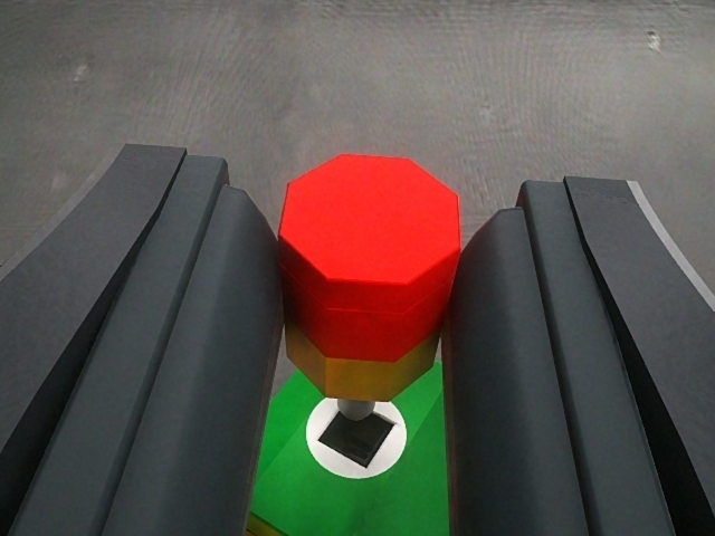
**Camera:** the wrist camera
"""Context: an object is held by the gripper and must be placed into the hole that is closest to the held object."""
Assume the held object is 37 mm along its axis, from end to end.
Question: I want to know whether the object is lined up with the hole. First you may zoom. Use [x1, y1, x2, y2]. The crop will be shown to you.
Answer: [200, 256, 480, 536]
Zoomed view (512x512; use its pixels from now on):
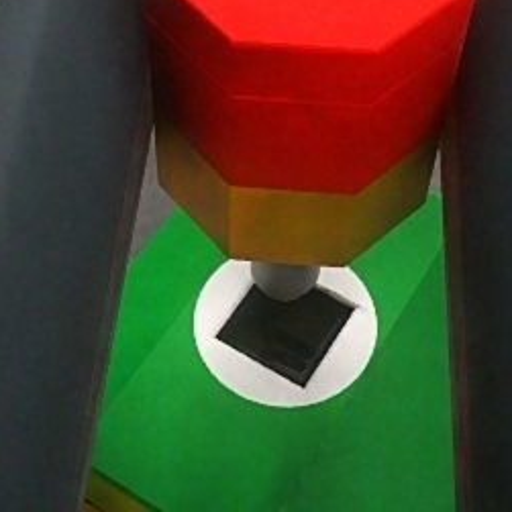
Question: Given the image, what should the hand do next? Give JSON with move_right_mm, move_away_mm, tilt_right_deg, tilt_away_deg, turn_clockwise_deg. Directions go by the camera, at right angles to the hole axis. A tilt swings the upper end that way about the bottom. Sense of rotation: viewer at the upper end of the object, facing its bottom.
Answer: {"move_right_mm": 0.3, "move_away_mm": -3.0, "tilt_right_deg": -1, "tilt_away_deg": 5, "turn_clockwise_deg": 0}
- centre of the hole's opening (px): (286,321)
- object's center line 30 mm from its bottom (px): (305,13)
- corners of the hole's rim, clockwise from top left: (271,265), (349,308), (301,381), (220,334)
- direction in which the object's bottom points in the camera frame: [-0.04, 0.64, 0.77]
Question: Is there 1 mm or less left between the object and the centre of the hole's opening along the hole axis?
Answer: yes
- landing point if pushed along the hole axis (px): (283,284)
